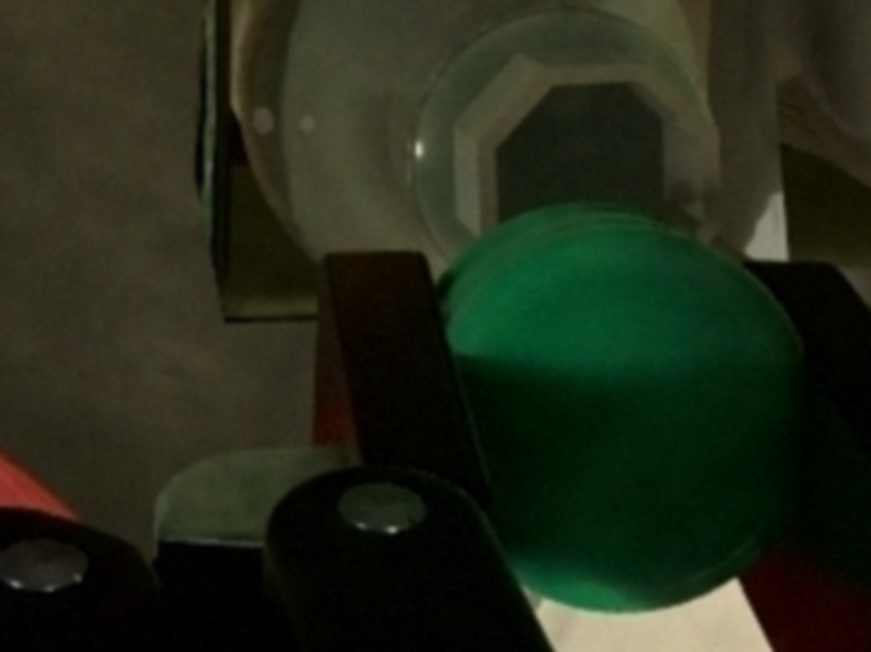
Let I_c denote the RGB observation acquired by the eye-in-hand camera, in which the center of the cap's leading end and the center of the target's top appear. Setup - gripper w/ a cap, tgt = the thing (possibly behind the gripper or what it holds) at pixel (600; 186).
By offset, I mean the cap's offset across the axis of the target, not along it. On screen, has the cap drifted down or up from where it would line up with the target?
Down
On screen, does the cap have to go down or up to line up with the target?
Up
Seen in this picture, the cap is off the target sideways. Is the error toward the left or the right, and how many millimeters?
Toward the left, 4.7 mm
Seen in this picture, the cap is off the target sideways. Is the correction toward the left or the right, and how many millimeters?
Toward the right, 4.7 mm
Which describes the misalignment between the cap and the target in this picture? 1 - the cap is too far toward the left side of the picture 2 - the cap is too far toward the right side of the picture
1
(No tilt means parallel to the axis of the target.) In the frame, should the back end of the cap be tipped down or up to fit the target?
down
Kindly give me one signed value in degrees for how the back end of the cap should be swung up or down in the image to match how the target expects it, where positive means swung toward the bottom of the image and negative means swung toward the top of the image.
+2°
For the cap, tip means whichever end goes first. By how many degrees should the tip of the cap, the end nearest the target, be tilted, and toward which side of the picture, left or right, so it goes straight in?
2° to the left
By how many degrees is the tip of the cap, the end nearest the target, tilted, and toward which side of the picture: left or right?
2° to the right
